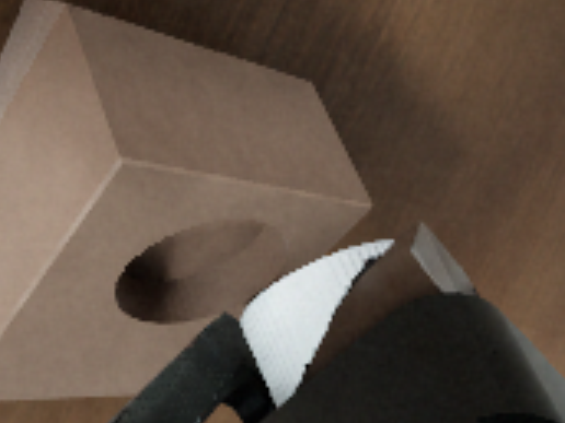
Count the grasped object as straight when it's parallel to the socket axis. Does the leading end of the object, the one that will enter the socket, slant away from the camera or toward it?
toward
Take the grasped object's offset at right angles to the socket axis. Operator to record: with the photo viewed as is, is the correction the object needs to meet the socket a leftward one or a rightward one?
Leftward
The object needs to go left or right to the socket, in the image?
Left
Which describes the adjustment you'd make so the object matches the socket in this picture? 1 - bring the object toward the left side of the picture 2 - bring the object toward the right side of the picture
1
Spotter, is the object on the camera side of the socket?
Yes
